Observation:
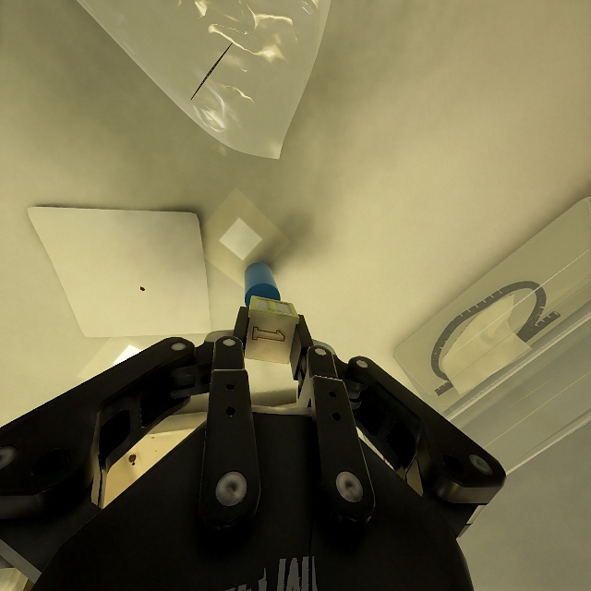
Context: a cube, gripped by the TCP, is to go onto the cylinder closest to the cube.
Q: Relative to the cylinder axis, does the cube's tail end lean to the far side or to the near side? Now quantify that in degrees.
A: near side, 11°
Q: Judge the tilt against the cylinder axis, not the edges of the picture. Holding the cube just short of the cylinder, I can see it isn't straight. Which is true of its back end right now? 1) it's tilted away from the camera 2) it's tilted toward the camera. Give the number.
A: 2
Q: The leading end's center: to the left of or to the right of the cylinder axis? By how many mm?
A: right, 1 mm
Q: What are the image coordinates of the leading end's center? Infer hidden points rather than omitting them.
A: [268, 319]
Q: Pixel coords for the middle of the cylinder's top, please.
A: [262, 300]
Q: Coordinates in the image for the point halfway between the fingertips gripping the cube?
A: [269, 324]
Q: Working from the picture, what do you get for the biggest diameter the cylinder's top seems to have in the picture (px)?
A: 36 px
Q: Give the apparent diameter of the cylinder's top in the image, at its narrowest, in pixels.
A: 32 px
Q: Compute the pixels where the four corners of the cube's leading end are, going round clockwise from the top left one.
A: [251, 295], [293, 302], [284, 342], [243, 336]
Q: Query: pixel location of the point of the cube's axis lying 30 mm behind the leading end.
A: [270, 337]
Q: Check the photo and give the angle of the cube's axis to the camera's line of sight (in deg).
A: 20°
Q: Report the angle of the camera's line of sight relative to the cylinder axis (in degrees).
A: 26°
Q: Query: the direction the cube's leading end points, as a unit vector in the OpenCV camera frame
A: [-0.15, -0.24, 0.96]
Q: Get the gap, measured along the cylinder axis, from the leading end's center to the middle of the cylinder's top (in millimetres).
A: 28 mm
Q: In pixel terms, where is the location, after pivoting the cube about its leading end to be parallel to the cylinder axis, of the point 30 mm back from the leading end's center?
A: [273, 345]
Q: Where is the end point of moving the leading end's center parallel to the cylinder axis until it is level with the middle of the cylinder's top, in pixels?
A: [265, 302]
